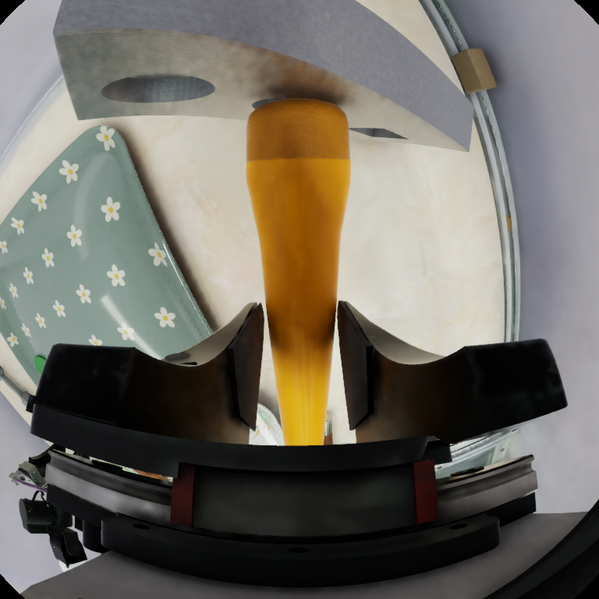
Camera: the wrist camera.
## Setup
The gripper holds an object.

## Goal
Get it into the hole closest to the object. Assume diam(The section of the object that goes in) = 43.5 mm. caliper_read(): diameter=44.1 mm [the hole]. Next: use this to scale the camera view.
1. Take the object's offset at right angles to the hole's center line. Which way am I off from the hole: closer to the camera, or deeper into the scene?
Closer to the camera.

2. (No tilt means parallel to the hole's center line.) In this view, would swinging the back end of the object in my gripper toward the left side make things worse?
No

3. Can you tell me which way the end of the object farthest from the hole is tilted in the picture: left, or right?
Right

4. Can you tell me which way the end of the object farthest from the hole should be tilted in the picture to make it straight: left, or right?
Left
